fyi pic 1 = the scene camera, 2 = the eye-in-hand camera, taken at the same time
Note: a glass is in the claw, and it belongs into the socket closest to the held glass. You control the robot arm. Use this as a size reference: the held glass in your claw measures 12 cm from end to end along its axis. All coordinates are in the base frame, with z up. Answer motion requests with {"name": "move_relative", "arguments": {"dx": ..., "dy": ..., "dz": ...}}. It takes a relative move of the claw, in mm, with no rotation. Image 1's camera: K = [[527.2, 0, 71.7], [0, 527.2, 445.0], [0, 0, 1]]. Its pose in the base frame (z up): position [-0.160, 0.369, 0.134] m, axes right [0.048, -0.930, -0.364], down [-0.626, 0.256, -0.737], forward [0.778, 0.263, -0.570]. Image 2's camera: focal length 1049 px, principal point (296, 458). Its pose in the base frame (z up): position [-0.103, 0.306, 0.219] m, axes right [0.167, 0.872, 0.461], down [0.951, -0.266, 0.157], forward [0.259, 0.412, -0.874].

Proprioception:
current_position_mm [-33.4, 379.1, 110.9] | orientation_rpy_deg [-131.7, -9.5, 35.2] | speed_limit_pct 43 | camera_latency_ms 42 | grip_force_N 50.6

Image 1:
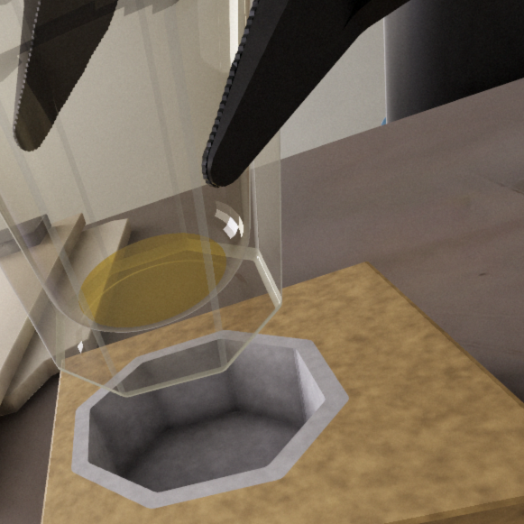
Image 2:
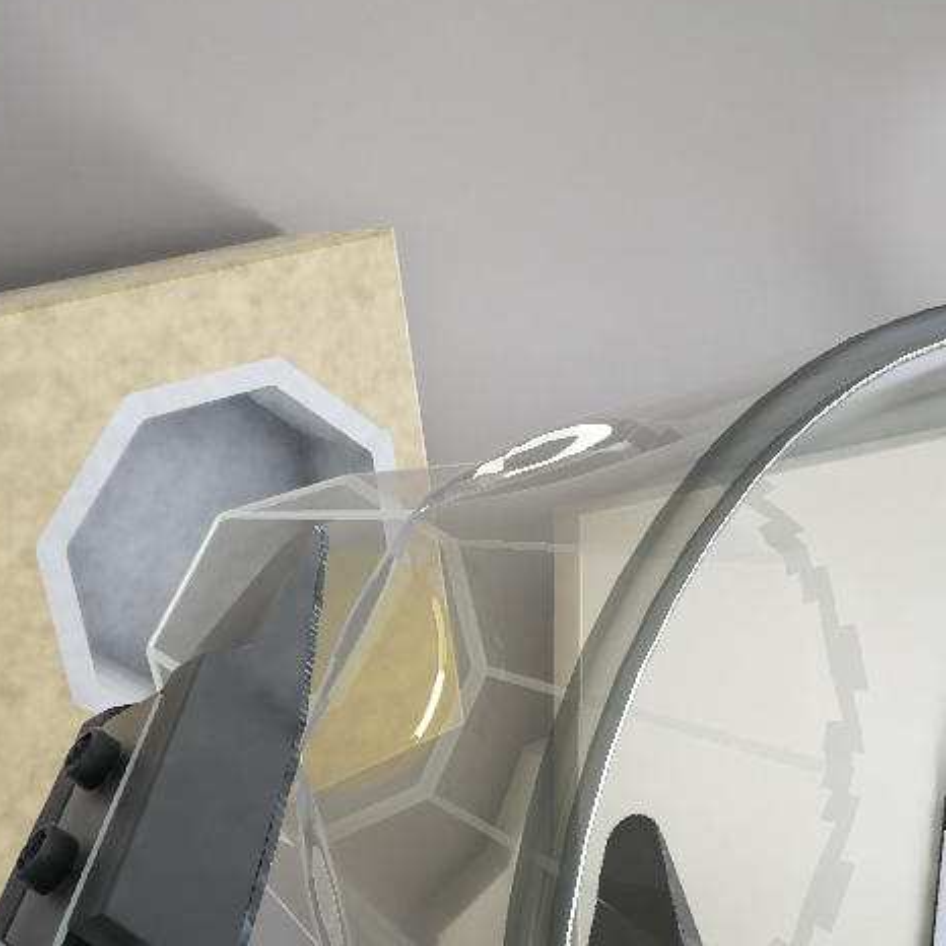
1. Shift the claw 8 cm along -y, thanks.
{"name": "move_relative", "arguments": {"dx": 0.0, "dy": -80.0, "dz": 0.0}}
